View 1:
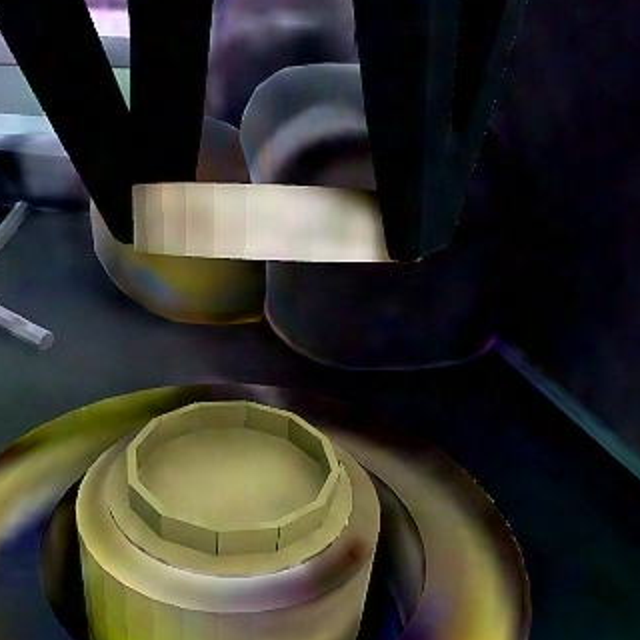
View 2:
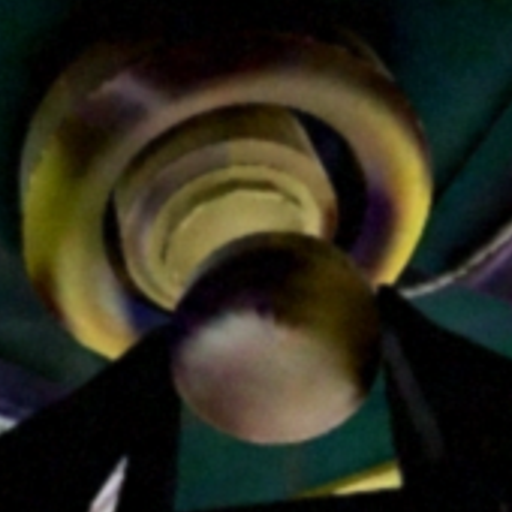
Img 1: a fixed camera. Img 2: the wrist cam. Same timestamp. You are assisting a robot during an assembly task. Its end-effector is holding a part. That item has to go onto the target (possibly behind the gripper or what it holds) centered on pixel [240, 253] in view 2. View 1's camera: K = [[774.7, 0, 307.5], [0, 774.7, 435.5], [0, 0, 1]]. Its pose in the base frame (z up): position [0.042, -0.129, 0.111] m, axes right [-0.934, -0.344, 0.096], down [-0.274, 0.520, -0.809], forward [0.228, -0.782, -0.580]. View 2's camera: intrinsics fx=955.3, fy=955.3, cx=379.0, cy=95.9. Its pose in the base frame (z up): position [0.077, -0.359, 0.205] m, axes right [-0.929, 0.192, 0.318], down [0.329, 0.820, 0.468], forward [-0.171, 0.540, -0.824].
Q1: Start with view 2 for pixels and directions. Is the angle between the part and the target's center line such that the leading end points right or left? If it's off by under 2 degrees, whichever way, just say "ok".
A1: Right
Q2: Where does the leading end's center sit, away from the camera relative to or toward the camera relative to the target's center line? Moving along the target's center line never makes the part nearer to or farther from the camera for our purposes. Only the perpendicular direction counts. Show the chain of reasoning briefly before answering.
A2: View 2: leading end at [277, 326], target at [240, 253]
View 1: leading end at [278, 254], target at [233, 458]
Let g be the gap along the axis, d the offset away from view 2's camera, and s the offset to the right in view 2
s ≈ 2.4 mm
In view 2 it looks 15.7 mm out along the axis: 0.63 g + 0.78 d - 0.01 s = 15.7
In view 1 it looks 29.2 mm out along the axis: 0.79 g - 0.56 d - 0.25 s = 29.2
Solving: g = 33.1 mm, d = -6.6 mm
Final answer: Toward
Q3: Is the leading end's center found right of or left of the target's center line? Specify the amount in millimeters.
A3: Right, 2.4 mm
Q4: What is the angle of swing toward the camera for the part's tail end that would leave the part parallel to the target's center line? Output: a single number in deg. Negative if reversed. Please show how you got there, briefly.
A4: Leading end at [277, 326]
10 mm back along its center line: [276, 352]
If it were straight, that would be at [290, 363]
The difference has a component of 12.0 px toward the camera
At about 3.89 px/mm, that's 12.0 / 3.89 = 3.1 mm
Its tail end leans asin(3.1 / 10) = 18° that way, so its leading end points away from the camera
Final answer: -18
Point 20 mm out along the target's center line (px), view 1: [238, 349]
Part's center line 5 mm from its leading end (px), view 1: [279, 217]
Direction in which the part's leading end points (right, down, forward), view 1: [-0.03, 0.97, 0.26]
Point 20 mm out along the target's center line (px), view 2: [259, 311]
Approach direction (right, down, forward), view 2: [-0.32, -0.47, 0.82]
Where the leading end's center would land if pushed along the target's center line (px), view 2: [243, 227]
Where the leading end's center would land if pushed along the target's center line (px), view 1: [264, 441]
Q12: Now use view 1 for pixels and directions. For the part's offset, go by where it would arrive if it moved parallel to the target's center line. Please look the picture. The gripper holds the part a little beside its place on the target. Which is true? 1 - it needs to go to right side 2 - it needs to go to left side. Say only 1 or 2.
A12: 2
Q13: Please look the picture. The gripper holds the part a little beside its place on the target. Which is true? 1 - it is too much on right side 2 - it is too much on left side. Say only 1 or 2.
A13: 1
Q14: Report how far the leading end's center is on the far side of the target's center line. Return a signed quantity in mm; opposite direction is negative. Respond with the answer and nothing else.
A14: 5.2
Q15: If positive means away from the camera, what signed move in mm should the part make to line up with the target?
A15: -5.2 mm
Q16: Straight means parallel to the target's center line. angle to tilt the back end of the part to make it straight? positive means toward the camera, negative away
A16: +21°
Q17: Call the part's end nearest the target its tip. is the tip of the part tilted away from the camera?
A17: no
